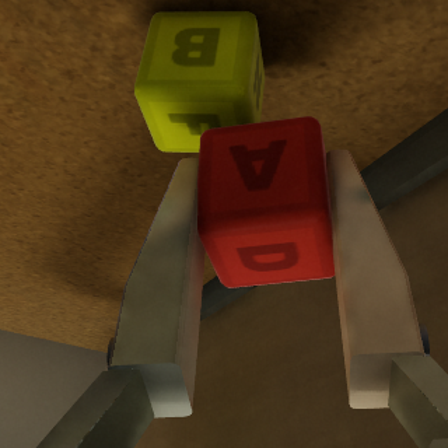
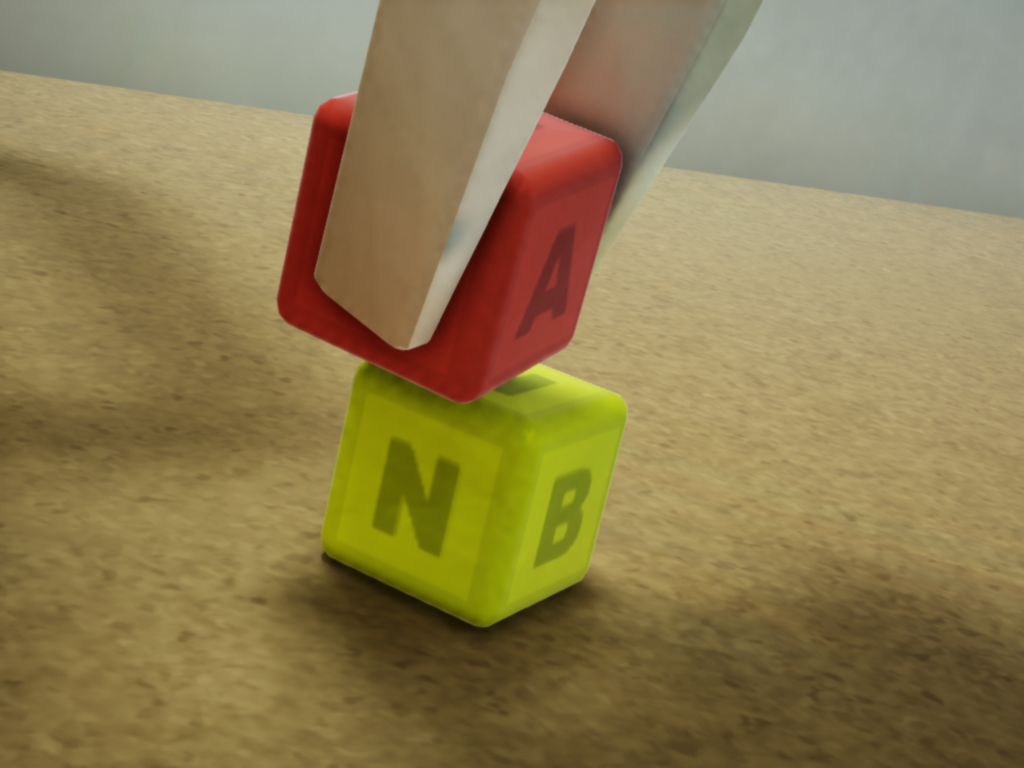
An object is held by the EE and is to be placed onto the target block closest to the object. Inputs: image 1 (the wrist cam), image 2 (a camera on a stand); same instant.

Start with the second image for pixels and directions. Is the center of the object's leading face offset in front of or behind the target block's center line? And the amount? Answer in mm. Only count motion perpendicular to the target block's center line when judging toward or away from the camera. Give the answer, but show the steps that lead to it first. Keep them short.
The second image: leading end at (424,337), target block at (498,375)
The first image: leading end at (268,154), target block at (197,126)
Let g be the gap along the axis, d the offset away from the second image's camera, and s the offset to the right in the second image
s ≈ -12.3 mm
In the second image it looks 2.9 mm out along the axis: 0.96 g + 0.28 d + 0.01 s = 2.9
In the first image it looks 22.0 mm across the axis (right is positive): -0.71 d - 0.71 s = 22.0
Solving: g = 8.6 mm, d = -18.7 mm
Answer: In front, 18.7 mm
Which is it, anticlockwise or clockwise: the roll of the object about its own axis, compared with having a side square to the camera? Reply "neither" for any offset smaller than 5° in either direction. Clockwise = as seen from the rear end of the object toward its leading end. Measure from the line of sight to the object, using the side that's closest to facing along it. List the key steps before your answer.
Across its leading end, its midline runs from (332,295) to (519,381)
Square to the camera, that would run from (315,311) to (532,364)
So it's rolled about 26° clockwise
Answer: Clockwise
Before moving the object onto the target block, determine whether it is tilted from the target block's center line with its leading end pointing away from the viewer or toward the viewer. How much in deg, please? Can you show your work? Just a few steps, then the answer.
If it were straight, the object would be seen about 74° from end-on
It's seen about 66° from end-on
Its rear end leans 74 - 66 = 8° toward the viewer, so its leading end points away from the viewer
Answer: Away, 8°
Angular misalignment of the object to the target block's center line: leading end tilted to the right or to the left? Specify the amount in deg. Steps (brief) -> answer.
Leading end at (424,337)
10 mm back along its center line: (439,276)
If it were straight, that would be at (438,273)
The difference has a component of 1.8 px to the right
At about 6.89 px/mm, that's 1.8 / 6.89 = 0.3 mm
Its rear end leans asin(0.3 / 10) = 2° that way, so its leading end points to the left
Answer: Left, 2°
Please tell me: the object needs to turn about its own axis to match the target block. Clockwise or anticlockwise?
Clockwise
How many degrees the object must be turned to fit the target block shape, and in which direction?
5° clockwise
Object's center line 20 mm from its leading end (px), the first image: (269,211)
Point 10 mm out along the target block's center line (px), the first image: (192,154)
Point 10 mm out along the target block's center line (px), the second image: (512,316)
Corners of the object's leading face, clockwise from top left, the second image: (269,322), (389,272), (569,352), (464,414)
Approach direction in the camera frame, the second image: [-0.22, 0.93, 0.28]
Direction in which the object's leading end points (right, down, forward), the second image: [-0.24, 0.88, 0.41]
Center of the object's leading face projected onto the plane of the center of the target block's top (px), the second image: (412,392)
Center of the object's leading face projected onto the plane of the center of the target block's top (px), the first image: (270,130)
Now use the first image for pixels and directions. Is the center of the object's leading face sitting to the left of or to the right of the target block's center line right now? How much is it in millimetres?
Right, 22.3 mm
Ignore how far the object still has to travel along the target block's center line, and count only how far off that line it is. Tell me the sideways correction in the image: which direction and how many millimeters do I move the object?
Left, 22.3 mm
